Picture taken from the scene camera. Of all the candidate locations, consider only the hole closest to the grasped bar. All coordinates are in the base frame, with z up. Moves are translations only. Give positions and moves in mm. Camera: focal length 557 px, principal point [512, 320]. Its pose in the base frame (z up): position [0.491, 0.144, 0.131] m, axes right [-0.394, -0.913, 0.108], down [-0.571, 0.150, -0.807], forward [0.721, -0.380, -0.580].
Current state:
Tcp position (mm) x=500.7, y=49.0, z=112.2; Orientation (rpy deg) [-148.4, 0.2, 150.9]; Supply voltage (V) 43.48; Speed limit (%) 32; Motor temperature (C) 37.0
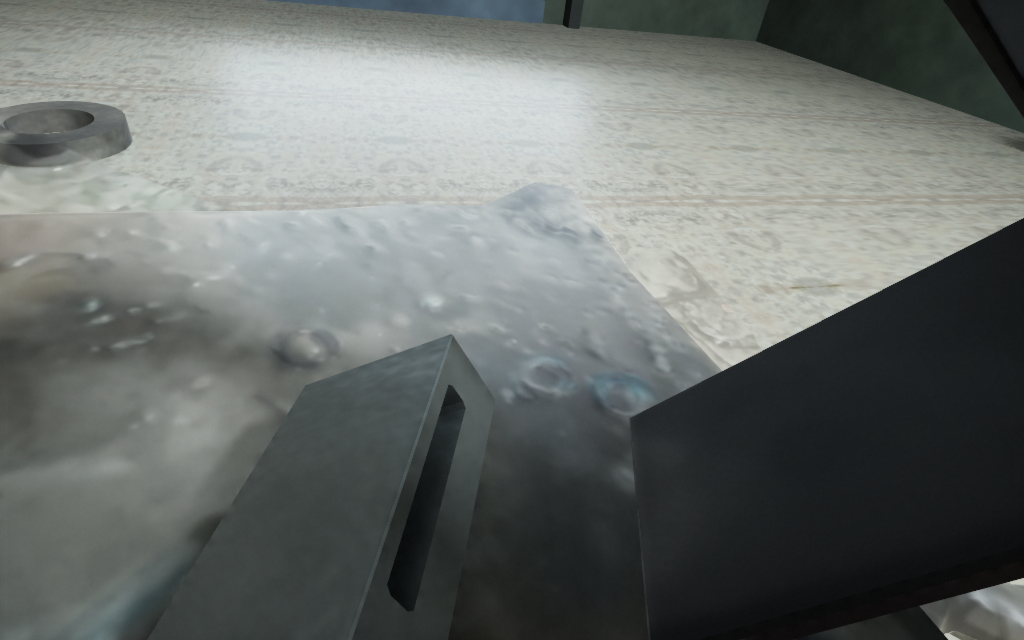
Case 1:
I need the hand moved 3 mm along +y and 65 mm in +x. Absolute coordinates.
x=565.7, y=52.0, z=112.2
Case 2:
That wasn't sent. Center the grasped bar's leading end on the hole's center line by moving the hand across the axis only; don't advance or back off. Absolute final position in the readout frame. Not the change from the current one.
x=512.0, y=48.6, z=120.4
